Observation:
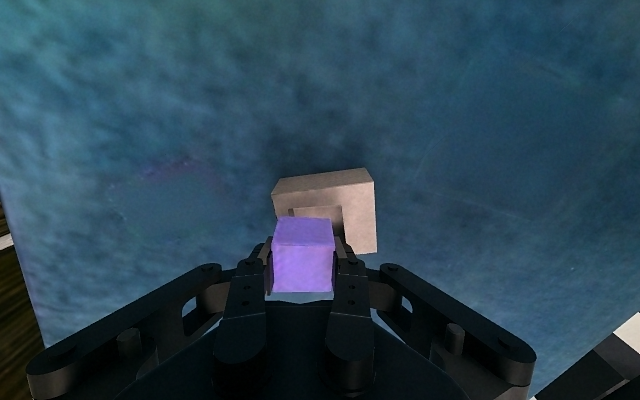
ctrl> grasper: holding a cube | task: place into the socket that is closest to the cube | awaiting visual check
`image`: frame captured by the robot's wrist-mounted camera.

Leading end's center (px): (304, 237)
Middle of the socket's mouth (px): (317, 228)
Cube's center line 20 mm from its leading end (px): (303, 254)
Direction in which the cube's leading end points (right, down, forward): [-0.04, -0.40, 0.91]
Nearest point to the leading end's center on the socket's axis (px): (317, 240)
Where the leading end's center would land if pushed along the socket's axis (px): (306, 225)
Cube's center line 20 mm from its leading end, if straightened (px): (301, 254)

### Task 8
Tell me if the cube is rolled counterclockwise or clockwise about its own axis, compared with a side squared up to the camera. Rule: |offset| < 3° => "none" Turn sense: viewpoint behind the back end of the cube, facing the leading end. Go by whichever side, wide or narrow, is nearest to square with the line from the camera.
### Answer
none

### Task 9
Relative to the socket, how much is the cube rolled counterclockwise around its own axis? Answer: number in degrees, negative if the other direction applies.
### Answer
-10

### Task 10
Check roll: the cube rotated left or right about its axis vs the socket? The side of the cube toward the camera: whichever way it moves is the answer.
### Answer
Right

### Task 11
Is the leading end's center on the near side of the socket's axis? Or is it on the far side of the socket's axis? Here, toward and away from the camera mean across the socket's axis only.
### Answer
Near side

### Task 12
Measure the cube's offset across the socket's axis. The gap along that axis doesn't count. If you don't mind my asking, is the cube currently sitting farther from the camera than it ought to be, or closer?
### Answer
closer

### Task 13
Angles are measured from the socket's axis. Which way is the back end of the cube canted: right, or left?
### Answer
It's canted right.

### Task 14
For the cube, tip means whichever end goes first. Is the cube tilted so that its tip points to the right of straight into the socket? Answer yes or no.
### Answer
no
